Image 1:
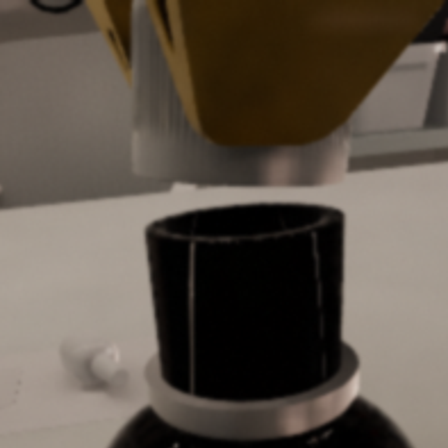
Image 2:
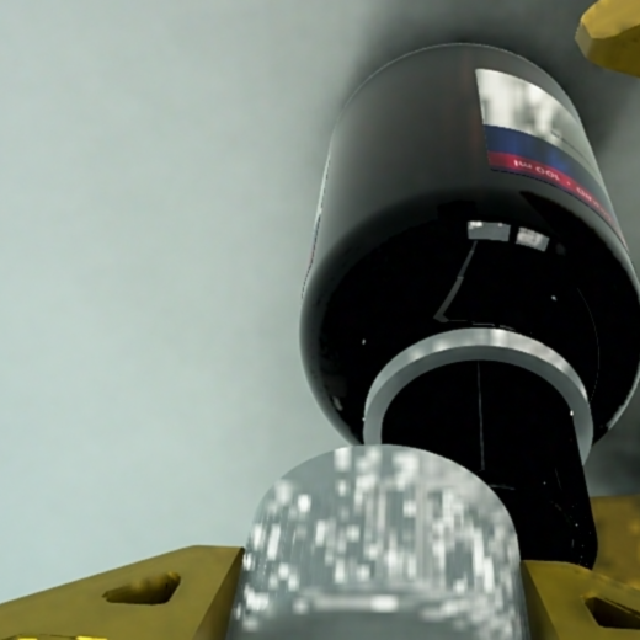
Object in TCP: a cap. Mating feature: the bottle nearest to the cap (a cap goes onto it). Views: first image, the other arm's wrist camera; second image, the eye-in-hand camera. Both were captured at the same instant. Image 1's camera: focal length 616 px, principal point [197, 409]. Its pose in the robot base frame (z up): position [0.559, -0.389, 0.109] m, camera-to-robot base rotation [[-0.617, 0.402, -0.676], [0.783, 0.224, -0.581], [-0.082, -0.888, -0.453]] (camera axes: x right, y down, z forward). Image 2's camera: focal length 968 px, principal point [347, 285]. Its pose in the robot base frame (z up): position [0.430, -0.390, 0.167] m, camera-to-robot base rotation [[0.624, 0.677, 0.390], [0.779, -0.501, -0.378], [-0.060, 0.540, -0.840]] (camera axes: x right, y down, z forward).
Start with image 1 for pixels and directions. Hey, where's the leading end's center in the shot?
[238, 175]
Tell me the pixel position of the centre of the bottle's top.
[243, 220]
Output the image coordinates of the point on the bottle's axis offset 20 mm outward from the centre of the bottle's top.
[233, 19]
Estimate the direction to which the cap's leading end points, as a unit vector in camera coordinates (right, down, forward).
[-0.02, 0.90, 0.43]
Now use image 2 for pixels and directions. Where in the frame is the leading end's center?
[381, 553]
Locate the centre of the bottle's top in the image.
[486, 550]
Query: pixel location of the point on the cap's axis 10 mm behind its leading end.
[378, 628]
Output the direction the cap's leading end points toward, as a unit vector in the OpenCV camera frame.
[0.06, -0.45, 0.89]
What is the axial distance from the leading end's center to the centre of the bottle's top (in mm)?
3.6 mm
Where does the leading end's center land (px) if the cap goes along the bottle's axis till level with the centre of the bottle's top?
[382, 526]
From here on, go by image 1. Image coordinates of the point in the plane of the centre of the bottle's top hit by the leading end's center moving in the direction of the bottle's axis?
[239, 204]
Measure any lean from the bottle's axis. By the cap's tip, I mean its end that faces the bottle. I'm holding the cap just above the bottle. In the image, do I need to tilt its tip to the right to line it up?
Yes
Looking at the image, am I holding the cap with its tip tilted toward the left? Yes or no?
Yes
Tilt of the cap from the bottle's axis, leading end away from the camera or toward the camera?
toward
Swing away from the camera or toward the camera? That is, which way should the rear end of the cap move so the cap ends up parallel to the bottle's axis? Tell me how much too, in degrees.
toward, 1.7°
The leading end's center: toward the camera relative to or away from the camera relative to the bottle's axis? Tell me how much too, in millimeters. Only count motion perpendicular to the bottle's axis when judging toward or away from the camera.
away, 11.3 mm
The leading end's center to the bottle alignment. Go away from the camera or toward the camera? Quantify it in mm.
toward, 11.3 mm
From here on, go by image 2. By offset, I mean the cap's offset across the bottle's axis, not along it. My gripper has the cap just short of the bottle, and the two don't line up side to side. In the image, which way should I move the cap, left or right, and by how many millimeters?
Right, 10.8 mm
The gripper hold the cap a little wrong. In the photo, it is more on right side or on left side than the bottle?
Left side
